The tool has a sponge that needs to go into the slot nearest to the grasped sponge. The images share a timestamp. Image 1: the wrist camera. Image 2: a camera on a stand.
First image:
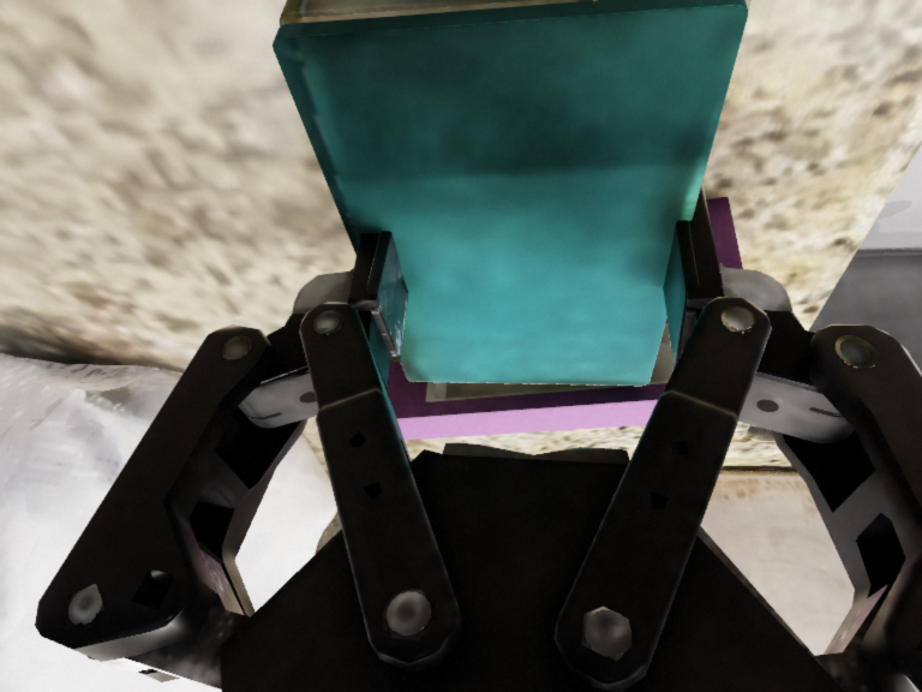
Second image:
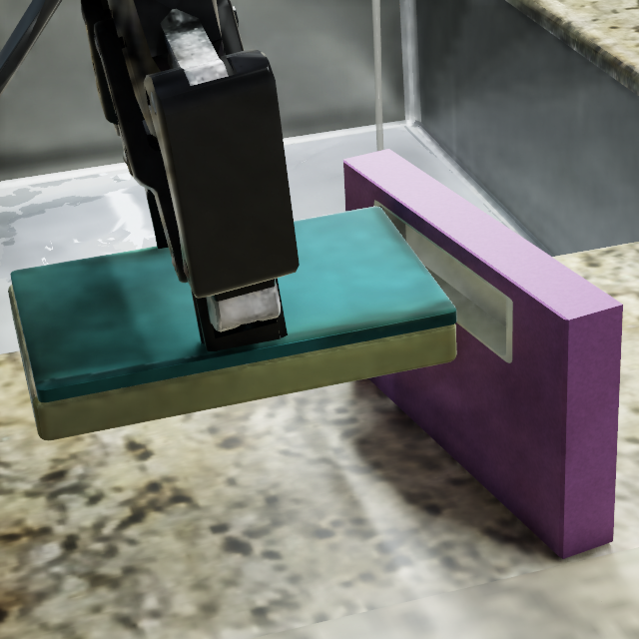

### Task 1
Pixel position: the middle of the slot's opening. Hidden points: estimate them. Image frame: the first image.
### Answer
[548, 363]
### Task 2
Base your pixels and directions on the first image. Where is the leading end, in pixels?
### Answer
[527, 361]
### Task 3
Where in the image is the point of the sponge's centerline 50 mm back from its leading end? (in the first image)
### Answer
[520, 258]
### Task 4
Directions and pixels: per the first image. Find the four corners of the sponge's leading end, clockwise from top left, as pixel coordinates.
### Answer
[415, 339], [647, 340], [651, 387], [408, 383]
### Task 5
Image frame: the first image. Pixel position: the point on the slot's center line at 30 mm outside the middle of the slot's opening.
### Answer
[528, 313]
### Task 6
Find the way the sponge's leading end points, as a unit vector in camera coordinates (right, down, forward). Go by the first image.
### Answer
[0.12, 0.53, 0.84]
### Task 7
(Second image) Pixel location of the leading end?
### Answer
[417, 278]
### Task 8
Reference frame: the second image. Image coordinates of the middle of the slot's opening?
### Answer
[437, 276]
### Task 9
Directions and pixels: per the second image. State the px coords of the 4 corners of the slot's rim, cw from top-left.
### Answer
[376, 202], [506, 297], [506, 359], [378, 258]
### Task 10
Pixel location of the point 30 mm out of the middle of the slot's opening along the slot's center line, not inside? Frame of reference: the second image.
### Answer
[348, 300]
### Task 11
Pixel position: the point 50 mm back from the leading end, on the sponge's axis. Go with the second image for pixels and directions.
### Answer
[251, 308]
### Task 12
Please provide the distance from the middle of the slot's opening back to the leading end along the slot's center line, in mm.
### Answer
9.6 mm
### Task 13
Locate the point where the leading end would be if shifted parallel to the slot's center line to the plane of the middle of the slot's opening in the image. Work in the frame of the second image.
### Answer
[445, 270]
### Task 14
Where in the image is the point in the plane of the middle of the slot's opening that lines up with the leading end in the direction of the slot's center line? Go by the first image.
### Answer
[533, 375]
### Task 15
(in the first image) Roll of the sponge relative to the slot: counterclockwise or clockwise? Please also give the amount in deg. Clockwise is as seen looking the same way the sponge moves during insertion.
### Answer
clockwise, 1°
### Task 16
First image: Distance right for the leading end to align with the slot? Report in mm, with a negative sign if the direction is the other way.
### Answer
5.9
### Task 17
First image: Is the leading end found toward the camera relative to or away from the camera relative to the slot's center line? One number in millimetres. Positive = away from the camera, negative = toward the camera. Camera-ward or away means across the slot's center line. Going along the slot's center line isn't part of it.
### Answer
-2.1
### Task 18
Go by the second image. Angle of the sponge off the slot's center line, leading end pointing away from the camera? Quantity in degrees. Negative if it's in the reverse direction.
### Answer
-10
